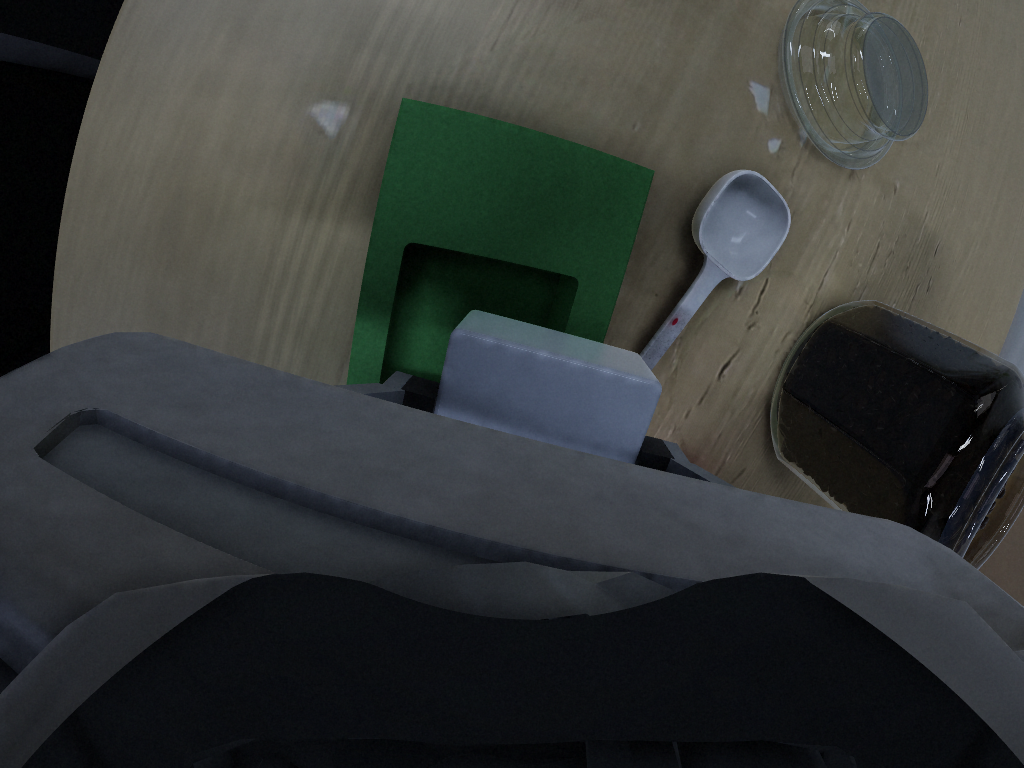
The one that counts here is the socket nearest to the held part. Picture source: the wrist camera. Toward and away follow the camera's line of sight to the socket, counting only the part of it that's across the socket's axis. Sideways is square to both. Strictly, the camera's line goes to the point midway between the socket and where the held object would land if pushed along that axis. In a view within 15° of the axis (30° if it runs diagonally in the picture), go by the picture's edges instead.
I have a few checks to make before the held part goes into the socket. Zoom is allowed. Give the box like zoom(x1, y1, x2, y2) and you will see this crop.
zoom(250, 110, 700, 560)
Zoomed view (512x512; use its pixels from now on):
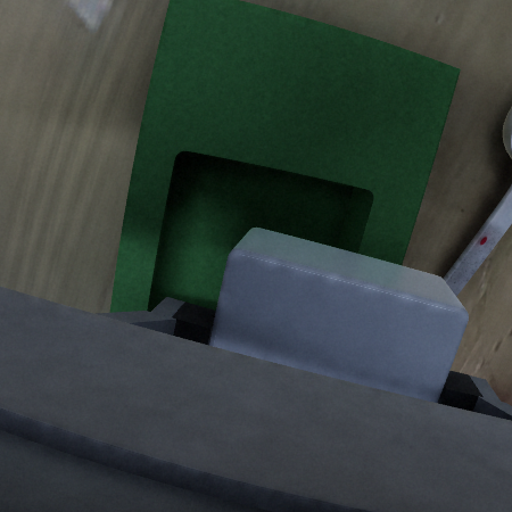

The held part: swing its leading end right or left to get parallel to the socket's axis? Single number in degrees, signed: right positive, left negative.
-12

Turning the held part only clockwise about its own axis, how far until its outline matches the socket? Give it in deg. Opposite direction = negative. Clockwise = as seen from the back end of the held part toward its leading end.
0

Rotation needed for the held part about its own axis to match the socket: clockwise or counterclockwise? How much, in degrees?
0 degrees

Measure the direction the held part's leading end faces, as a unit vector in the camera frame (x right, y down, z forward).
[0.06, -0.32, 0.95]

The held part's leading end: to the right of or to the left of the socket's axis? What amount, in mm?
Right, 6 mm

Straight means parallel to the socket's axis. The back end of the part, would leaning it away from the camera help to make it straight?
Yes

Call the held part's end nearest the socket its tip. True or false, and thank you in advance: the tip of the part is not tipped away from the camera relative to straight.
False

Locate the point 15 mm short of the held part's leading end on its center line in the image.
x=322, y=366

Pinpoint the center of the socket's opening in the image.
x=256, y=267

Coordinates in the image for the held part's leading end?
x=323, y=344

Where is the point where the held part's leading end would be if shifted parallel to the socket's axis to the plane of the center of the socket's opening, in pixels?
x=311, y=324

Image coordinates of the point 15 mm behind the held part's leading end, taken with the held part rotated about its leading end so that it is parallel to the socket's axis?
x=338, y=370

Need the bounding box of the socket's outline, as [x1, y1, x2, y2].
[142, 149, 376, 366]

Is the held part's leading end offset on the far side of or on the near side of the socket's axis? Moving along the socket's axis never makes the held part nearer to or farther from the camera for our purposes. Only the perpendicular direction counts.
Far side
